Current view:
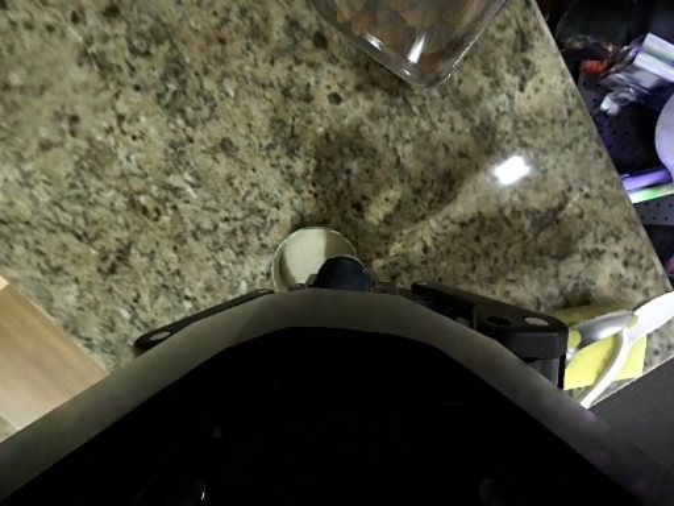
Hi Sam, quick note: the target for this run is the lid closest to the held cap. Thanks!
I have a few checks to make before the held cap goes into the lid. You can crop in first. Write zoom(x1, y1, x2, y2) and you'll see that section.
zoom(210, 160, 420, 370)
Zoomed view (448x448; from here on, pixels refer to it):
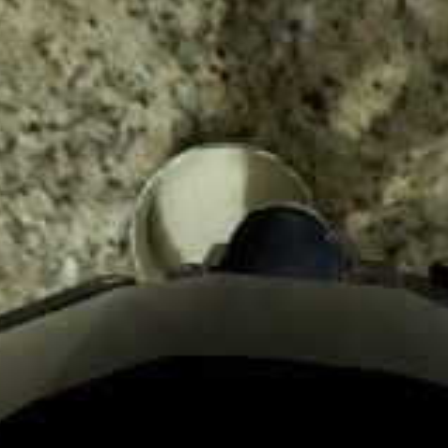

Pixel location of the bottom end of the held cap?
[282, 252]

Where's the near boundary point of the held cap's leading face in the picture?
[286, 200]

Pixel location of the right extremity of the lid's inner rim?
[316, 242]

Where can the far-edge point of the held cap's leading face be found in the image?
[279, 302]

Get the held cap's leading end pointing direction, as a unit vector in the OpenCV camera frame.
[0.05, -0.14, 0.99]

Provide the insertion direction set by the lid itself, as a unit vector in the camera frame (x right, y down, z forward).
[-0.02, -0.16, 0.99]

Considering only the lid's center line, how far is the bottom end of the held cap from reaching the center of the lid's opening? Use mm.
Unclear at this size: probably 0 to 9 mm. A closer look would settle it.

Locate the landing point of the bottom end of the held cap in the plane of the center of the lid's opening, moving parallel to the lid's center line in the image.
[282, 249]

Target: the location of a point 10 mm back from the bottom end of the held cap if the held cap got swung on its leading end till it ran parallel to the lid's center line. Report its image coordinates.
[284, 260]

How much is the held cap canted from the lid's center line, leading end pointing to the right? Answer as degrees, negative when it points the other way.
+4

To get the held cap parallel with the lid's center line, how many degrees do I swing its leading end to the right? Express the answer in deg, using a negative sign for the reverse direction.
-4

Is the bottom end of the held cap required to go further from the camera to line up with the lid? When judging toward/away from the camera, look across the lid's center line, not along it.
no

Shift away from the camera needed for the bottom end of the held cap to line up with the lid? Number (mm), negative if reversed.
-3.5
